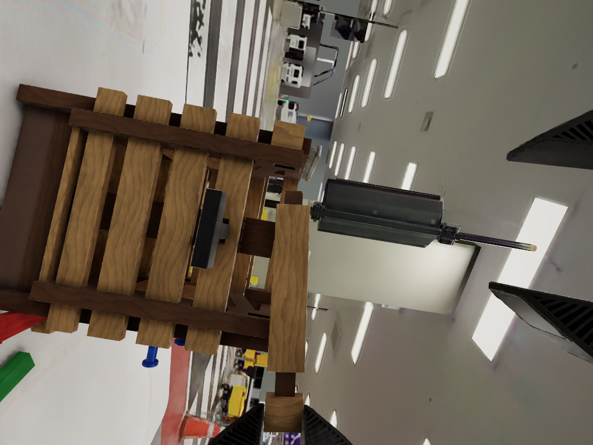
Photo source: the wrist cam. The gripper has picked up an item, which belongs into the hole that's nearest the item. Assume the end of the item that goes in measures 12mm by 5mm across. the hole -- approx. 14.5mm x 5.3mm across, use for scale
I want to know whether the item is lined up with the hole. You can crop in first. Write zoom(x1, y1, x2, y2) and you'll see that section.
zoom(220, 130, 350, 260)
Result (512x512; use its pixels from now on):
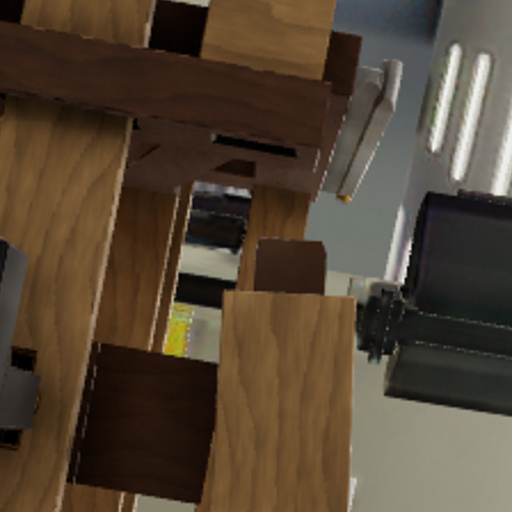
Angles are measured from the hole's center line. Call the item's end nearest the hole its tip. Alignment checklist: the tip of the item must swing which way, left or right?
right
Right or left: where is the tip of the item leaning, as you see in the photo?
left
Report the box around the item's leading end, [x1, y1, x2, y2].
[258, 236, 325, 247]
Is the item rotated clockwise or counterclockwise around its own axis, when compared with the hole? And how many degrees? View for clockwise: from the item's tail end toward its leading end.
Counterclockwise, 1.7°
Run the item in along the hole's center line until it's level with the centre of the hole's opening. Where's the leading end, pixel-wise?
(309, 142)
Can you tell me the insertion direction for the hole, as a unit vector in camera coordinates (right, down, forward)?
[0.17, -0.98, 0.05]
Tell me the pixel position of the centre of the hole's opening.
(254, 146)
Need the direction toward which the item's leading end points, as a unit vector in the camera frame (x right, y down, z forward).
[0.04, -0.98, 0.19]
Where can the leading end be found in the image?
(291, 241)
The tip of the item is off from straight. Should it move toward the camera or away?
toward
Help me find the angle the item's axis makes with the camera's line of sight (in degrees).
72.7°
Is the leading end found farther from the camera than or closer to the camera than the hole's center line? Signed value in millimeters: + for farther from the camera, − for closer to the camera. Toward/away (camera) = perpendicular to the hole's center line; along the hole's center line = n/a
-10
